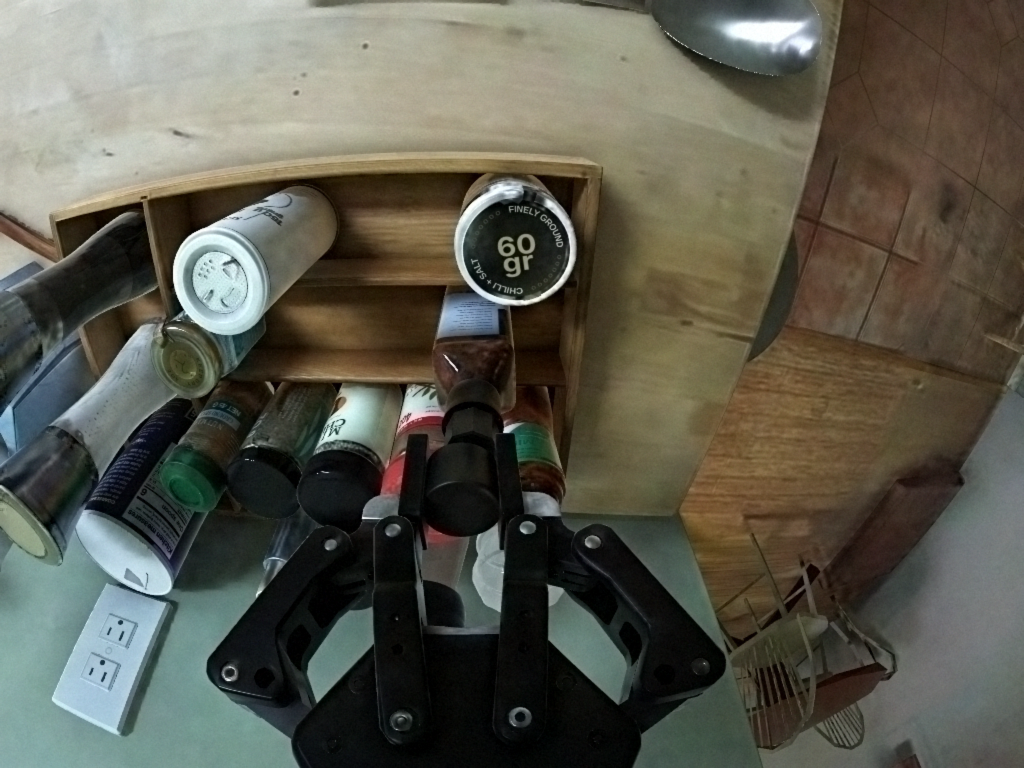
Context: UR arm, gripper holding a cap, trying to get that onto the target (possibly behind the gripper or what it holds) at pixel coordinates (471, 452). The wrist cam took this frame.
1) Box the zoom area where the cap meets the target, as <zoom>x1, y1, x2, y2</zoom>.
<zoom>370, 400, 540, 570</zoom>
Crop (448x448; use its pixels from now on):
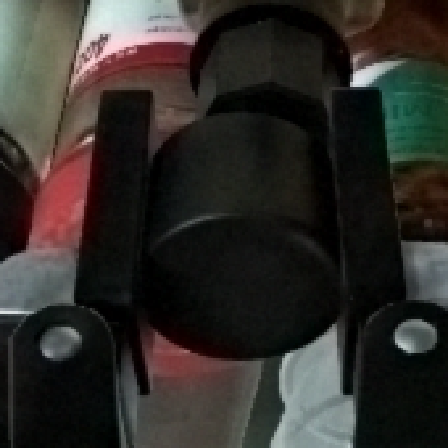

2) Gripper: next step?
Swing the cap's rear end 2° left, pivoting on its leading end. Move the cap 3.1 mm right and 3.9 mm away from the camera. Then slide it straight on.
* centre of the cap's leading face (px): [242, 187]
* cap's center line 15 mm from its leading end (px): [242, 264]
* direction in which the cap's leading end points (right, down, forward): [-0.08, -0.51, 0.86]
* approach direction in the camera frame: [-0.04, -0.53, 0.85]
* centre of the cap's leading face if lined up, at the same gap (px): [264, 209]
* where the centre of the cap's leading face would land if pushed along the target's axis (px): [246, 117]
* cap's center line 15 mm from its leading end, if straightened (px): [237, 265]
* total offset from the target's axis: 5.0 mm
